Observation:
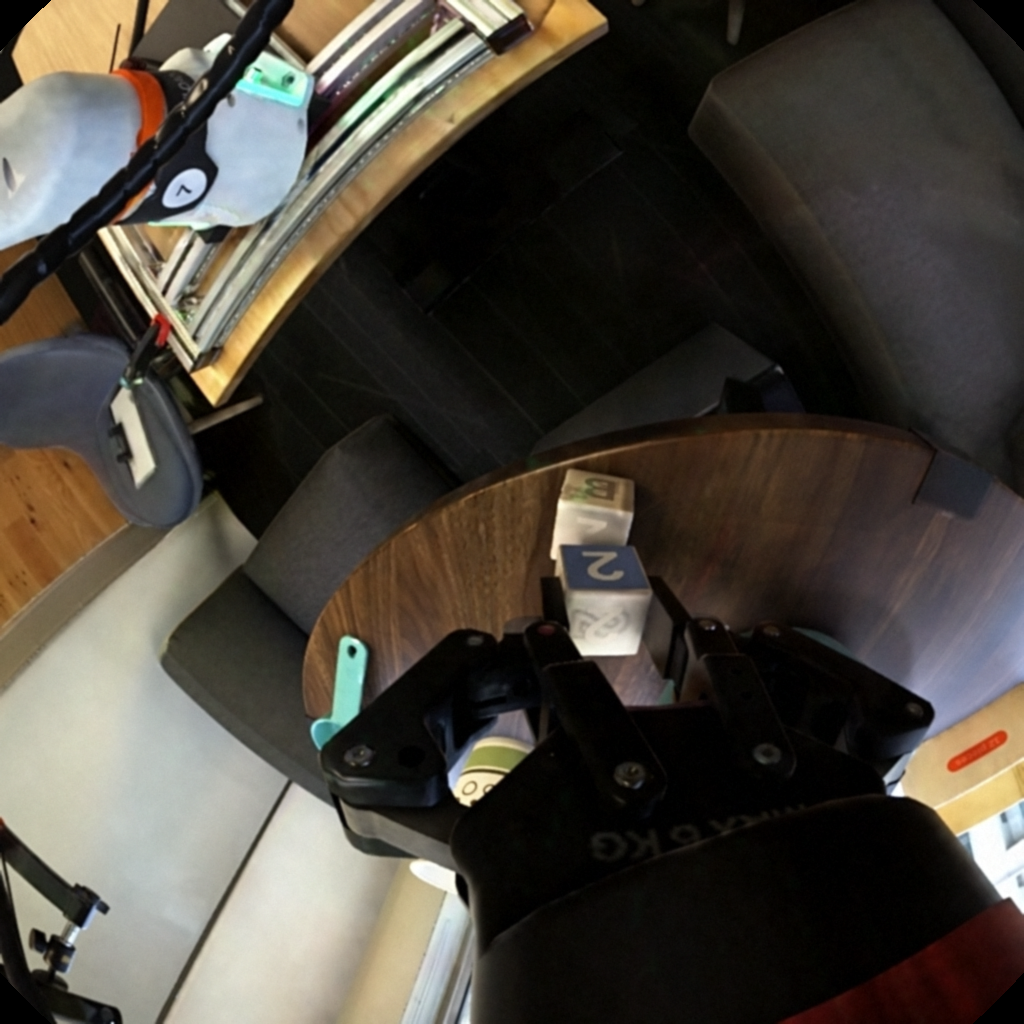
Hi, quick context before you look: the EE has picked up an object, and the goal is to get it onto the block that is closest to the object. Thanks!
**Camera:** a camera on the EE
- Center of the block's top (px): [590, 537]
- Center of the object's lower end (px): [591, 576]
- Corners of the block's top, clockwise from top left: [558, 498], [633, 512], [618, 572], [549, 559]
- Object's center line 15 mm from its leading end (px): [597, 599]
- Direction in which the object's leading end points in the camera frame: [0.00, -0.46, 0.89]
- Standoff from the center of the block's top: 13.1 mm
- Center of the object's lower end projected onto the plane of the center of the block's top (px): [594, 556]
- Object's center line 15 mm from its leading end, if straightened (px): [588, 600]
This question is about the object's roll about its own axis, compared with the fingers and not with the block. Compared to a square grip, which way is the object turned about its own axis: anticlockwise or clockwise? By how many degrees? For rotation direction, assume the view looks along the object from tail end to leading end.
1° clockwise
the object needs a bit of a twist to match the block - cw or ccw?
cw
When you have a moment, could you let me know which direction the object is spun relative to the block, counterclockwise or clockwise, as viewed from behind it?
Counterclockwise
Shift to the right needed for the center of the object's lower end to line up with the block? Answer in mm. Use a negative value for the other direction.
-3.0
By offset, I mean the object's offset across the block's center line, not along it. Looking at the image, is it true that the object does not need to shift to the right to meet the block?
Yes
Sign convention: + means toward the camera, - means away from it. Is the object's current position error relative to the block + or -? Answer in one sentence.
The error is -.
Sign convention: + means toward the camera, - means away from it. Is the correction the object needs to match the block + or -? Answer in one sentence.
The correction is +.
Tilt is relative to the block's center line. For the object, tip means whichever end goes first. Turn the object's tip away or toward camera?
toward
